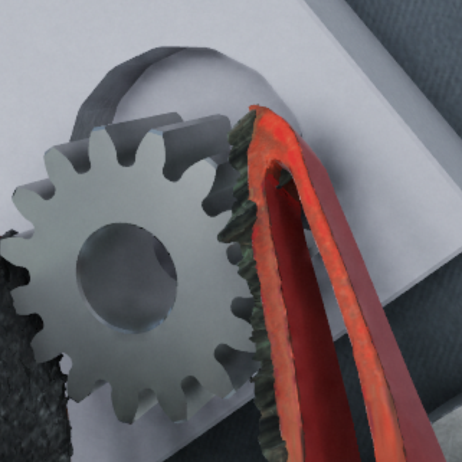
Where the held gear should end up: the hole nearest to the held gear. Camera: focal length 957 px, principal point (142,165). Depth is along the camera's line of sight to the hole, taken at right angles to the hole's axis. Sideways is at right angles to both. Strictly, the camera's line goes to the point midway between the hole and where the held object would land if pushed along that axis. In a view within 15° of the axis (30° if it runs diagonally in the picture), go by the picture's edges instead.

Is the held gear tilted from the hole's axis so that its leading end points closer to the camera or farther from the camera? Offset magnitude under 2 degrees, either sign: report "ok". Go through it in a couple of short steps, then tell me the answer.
Leading end at (195,241)
20 mm back along its center line: (141,270)
If it were straight, that would be at (140,269)
The difference has a component of 0.8 px closer to the camera
At about 6.08 px/mm, that's 0.8 / 6.08 = 0.1 mm
Its back end leans asin(0.1 / 20) = 0° that way
Final answer: ok
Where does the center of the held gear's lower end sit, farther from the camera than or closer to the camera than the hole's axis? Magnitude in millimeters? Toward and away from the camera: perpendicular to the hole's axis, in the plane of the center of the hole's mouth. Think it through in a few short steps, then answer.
Leading end at (195,241), hole at (181,180)
Gap along the axis ≈ 8.2 mm
Pushed straight in, it lands at (214,232)
Its miss has a component of 11.4 px closer to the camera
Scale that way ≈ 5.33 px/mm
Offset = 11.4 / 5.33 = 2.1 mm
Final answer: closer, 2.1 mm
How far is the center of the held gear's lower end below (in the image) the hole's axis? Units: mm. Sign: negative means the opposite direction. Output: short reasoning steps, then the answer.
Leading end at (195,241), hole at (181,180)
Gap along the axis ≈ 8.2 mm
Pushed straight in, it lands at (214,232)
Its miss has a component of 60.4 px down in the image
Scale that way ≈ 5.9 px/mm
Offset = 60.4 / 5.9 = 10.2 mm
Final answer: 10.2
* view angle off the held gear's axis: 26 degrees
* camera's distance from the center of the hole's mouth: 16.4 cm
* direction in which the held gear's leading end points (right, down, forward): [0.44, -0.13, 0.89]
